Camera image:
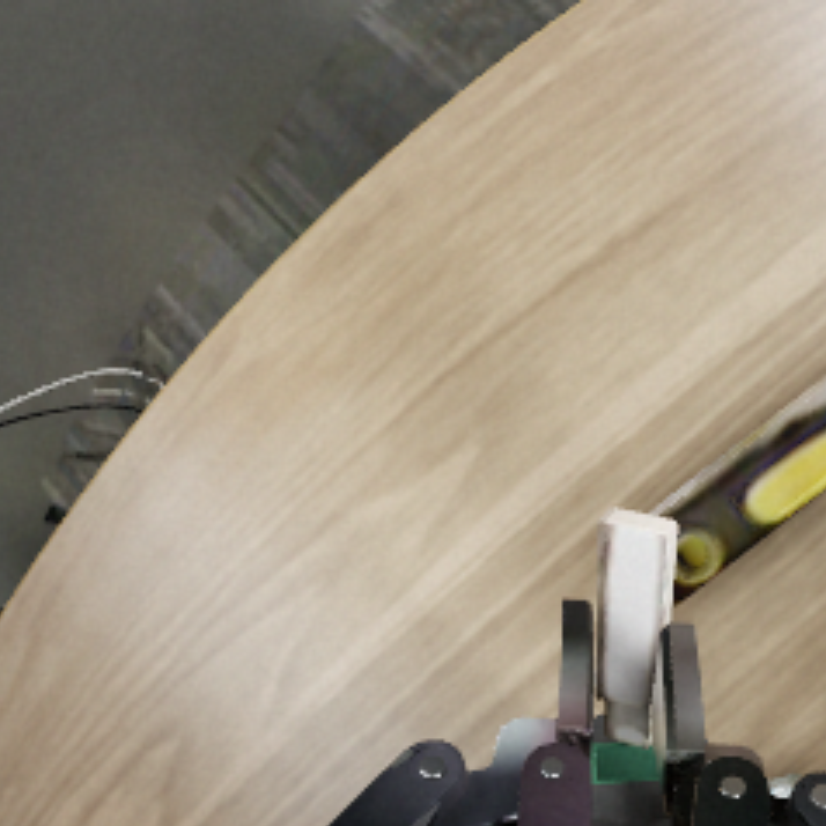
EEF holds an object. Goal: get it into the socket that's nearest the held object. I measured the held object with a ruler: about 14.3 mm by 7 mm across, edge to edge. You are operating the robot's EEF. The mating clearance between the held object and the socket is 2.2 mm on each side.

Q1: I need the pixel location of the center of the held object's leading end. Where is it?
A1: [628, 737]

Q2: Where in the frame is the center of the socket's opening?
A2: [634, 762]

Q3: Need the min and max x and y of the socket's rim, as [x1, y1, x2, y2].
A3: [596, 744, 675, 780]

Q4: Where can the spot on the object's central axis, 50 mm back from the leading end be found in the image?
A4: [638, 555]

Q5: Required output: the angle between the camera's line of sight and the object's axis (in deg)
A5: 46.2 degrees

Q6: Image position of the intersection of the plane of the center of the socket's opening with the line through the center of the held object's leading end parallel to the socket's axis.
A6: [628, 761]

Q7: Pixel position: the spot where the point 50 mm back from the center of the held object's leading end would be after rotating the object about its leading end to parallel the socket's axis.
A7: [628, 553]

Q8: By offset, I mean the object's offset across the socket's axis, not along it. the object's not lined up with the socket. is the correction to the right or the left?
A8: to the right

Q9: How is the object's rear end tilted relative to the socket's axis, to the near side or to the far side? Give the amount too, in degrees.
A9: near side, 0.9 degrees

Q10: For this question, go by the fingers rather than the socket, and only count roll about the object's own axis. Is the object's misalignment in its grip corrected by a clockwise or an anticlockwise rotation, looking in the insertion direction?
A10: Anticlockwise

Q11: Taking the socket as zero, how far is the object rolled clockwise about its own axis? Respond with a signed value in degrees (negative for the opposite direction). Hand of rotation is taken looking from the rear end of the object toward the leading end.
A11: 24.0

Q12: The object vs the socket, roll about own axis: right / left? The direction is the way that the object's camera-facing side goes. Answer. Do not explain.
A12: left

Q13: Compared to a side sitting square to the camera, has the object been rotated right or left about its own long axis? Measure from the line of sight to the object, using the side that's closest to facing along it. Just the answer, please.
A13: left

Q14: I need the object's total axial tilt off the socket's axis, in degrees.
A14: 2.4 degrees
